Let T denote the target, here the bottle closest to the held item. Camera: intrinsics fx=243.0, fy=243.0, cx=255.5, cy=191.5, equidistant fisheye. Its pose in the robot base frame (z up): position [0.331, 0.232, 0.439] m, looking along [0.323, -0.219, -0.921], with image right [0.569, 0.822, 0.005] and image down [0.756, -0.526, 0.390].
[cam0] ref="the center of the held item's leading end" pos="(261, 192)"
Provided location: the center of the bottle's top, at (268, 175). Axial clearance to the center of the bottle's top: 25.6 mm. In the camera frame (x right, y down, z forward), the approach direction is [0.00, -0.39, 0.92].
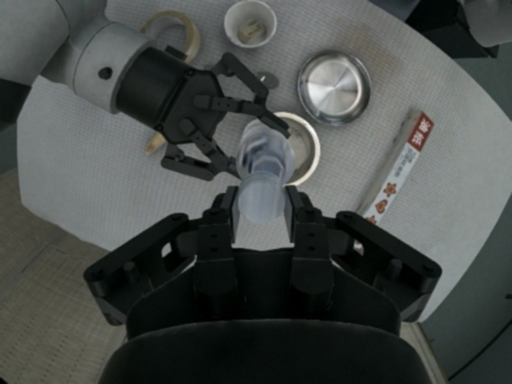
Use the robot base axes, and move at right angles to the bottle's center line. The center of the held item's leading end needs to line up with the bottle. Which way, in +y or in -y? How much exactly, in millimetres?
+y, 6.7 mm
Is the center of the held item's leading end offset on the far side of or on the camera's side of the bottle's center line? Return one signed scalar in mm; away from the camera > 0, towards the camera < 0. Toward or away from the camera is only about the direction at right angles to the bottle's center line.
2.8
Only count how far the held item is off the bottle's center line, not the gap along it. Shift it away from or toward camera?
Toward
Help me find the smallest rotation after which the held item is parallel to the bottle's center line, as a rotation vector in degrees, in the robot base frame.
[-2, -3, 0]
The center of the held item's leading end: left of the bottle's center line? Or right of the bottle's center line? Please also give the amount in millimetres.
Left, 6.1 mm
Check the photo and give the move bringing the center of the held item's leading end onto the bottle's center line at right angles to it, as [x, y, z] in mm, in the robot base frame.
[0.4, 6.7, 0.0]
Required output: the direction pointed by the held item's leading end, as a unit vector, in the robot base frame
[-0.04, 0.04, -1.00]
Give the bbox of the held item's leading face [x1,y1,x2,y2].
[238, 171, 284, 211]
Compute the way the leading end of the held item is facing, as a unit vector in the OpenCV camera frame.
[0.01, -0.45, 0.89]
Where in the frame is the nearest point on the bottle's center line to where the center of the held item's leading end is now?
(270, 187)
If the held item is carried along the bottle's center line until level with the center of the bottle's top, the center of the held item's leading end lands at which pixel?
(260, 179)
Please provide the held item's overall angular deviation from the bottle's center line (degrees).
4 degrees
